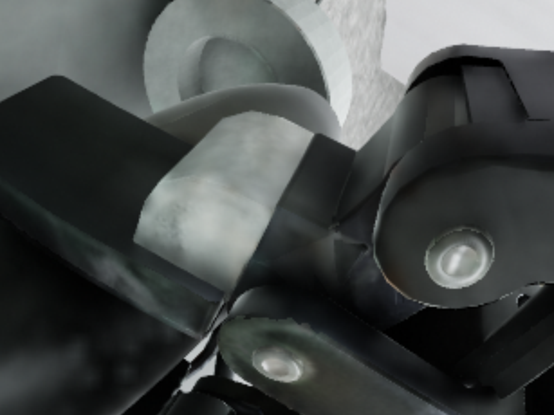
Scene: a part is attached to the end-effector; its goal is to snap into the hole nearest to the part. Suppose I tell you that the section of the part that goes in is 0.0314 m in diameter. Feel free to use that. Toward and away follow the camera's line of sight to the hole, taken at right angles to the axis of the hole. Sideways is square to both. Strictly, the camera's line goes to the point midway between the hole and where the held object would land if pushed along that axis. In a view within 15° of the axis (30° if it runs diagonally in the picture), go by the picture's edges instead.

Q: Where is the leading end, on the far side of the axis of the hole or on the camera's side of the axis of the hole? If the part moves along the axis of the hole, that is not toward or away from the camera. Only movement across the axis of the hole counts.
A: camera's side
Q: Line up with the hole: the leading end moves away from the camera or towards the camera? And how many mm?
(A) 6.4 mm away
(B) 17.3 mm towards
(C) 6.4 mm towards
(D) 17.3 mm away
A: D
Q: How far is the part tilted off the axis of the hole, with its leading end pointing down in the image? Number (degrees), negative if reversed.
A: 5
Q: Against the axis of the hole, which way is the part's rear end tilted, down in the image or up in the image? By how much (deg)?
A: 5° up
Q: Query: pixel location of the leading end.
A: [300, 129]
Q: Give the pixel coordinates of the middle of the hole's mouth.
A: [226, 94]
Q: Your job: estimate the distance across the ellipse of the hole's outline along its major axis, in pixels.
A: 122
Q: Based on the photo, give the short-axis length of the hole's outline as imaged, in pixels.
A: 94
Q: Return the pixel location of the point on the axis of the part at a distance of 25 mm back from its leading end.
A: [253, 163]
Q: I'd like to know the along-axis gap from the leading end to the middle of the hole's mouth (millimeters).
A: 6.0
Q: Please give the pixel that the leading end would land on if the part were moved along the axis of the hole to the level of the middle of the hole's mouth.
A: [308, 120]
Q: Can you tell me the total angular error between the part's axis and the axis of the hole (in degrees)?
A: 6
